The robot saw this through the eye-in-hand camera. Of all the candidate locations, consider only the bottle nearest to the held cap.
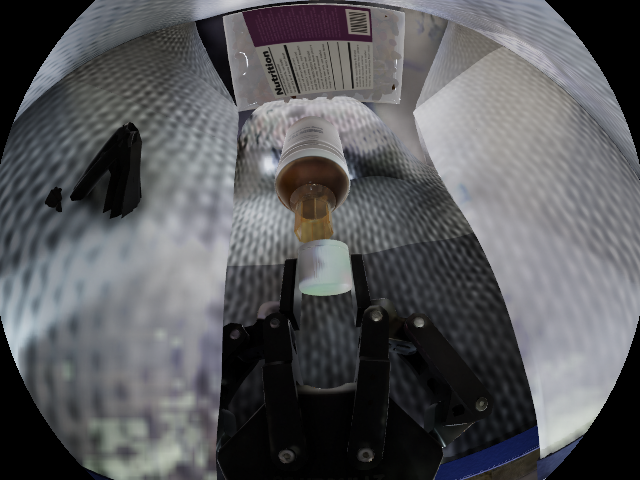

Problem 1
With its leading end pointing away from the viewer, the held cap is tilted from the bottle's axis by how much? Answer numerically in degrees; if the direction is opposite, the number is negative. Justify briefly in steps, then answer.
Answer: If it were straight, the held cap would be seen about 49° from end-on
It's seen about 67° from end-on
Its rear end leans 67 - 49 = 18° away from the viewer, so its leading end points toward the viewer
=> -18
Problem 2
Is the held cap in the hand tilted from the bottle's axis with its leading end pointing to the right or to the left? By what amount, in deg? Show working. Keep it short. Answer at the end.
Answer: Leading end at (322, 250)
20 mm back along its center line: (324, 282)
If it were straight, that would be at (324, 278)
The difference has a component of 0.1 px to the right
At about 1.81 px/mm, that's 0.1 / 1.81 = 0.1 mm
Its rear end leans asin(0.1 / 20) = 0° that way
=> 0°
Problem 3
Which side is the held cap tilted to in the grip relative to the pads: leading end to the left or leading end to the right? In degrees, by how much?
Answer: 0°
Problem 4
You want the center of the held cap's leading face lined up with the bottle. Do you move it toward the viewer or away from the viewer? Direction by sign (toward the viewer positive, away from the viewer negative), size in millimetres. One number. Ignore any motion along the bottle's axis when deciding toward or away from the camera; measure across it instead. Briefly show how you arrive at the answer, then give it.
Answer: Leading end at (322, 250), bottle at (313, 232)
Gap along the axis ≈ 16.9 mm
Pushed straight on, it lands at (322, 230)
Its miss has a component of 2.0 px toward the viewer
Scale that way ≈ 1.09 px/mm
Offset = 2.0 / 1.09 = 1.8 mm
=> -1.8
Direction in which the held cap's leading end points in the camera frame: [-0.03, -0.90, 0.43]
